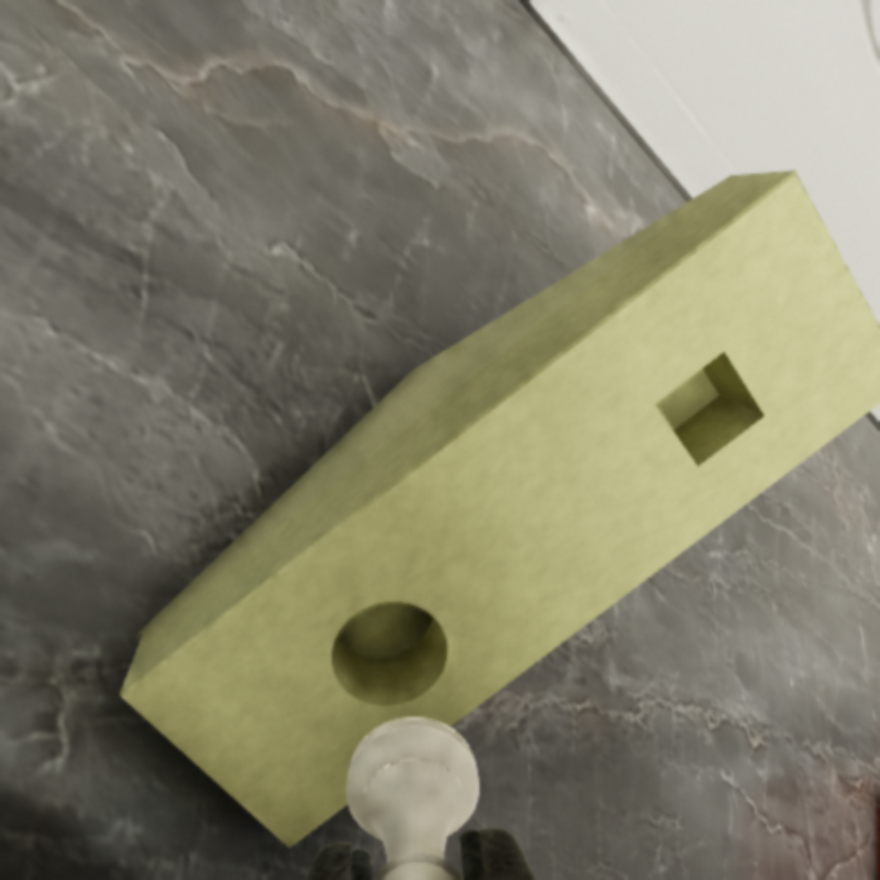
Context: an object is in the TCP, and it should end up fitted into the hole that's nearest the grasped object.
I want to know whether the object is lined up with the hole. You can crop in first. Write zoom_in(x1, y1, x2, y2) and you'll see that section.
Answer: zoom_in(170, 400, 650, 880)
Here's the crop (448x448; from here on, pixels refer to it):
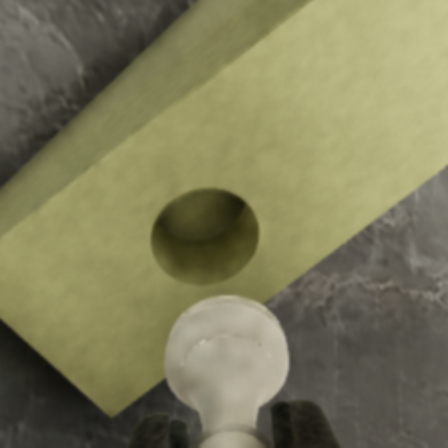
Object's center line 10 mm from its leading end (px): (227, 391)
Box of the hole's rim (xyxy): [150, 188, 259, 285]

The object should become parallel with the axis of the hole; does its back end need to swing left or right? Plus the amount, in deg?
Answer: 5 deg right

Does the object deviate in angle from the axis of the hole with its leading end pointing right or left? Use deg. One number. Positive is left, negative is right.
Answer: -5
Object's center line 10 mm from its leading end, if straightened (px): (234, 391)
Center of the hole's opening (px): (205, 237)
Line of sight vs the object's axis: 38 deg
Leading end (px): (226, 343)
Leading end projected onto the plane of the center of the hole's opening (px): (205, 228)
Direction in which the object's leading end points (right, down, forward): [-0.06, -0.28, 0.96]
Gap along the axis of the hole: 3.4 cm

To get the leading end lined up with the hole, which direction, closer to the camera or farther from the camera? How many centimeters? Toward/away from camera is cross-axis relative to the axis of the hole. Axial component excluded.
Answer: 0.2 cm farther
